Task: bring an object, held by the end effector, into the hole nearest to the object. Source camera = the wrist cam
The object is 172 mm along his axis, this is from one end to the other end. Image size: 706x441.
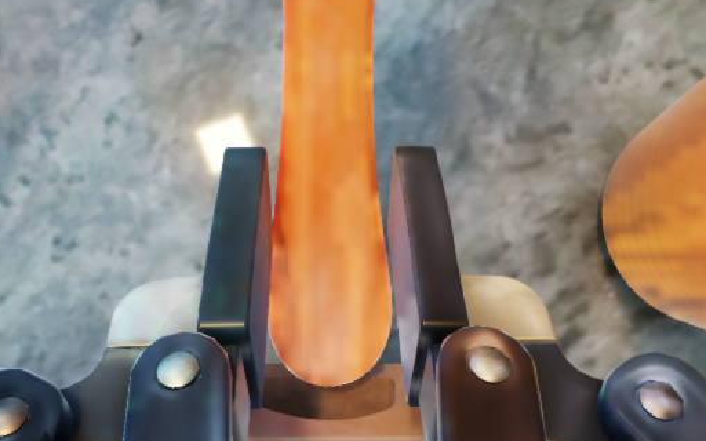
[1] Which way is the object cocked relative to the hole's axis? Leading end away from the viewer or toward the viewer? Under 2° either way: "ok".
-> Away

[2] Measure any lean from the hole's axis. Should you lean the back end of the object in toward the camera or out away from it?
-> away

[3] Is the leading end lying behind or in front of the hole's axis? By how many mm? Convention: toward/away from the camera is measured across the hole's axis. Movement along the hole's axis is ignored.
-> Behind, 2 mm

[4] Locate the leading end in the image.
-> [327, 374]

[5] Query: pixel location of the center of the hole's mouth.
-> [325, 397]

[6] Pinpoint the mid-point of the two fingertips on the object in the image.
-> [331, 186]

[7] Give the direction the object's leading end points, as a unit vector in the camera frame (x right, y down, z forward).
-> [-0.04, 0.81, 0.59]

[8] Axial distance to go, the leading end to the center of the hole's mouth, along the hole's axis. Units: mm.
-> 4 mm

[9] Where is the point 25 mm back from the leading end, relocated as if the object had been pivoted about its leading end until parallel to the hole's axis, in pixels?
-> [329, 271]

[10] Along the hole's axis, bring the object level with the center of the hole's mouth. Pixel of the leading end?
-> [327, 391]
